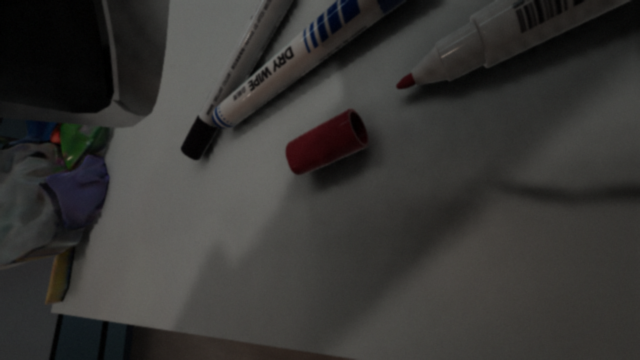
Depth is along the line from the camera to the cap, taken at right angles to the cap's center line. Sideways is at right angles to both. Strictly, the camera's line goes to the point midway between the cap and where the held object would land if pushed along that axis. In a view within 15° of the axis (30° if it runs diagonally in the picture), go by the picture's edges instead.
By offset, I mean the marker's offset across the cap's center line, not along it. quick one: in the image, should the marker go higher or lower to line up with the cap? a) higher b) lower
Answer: b
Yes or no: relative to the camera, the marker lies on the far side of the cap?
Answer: Yes
